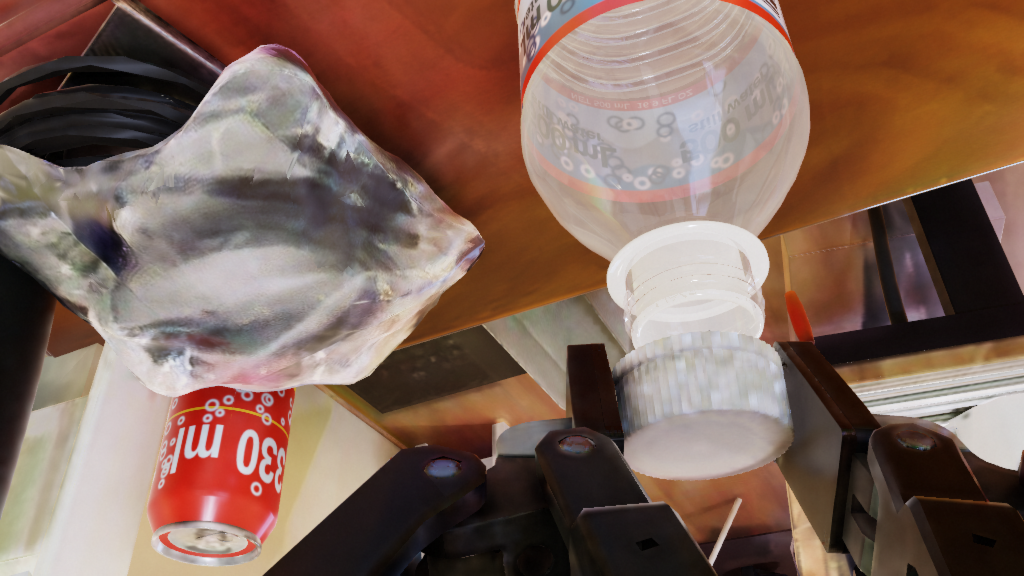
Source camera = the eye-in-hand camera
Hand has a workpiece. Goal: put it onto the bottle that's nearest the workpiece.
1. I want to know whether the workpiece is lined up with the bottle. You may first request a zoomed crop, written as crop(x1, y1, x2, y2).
crop(570, 180, 830, 440)
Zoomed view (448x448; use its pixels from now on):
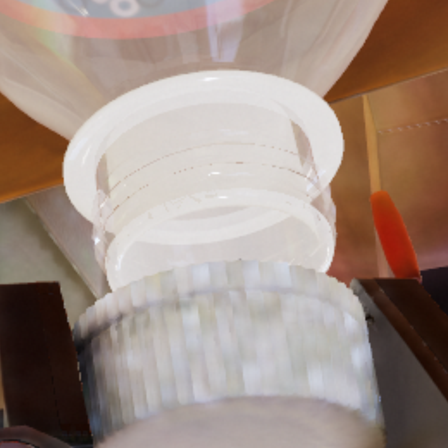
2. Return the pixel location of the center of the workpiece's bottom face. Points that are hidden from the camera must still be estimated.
x=213, y=333
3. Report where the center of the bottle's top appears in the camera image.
x=219, y=265
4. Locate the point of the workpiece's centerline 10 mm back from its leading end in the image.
x=227, y=420
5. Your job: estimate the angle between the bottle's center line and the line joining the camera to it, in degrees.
58
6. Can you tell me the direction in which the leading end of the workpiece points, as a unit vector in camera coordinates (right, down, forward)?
[-0.03, -0.82, 0.57]
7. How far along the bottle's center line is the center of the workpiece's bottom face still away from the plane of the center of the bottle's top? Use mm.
11 mm
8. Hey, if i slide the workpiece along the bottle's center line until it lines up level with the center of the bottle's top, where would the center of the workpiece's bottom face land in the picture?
x=198, y=242
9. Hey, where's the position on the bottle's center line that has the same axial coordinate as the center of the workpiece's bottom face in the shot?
x=235, y=354
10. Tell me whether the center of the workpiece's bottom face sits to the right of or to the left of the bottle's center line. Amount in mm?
2 mm left
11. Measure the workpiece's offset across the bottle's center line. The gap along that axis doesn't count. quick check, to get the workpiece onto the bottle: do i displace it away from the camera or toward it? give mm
away from the camera, 5 mm
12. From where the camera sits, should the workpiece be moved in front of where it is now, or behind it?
behind
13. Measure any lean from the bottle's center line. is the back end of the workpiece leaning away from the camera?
yes
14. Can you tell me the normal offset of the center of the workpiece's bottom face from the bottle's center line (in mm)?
6
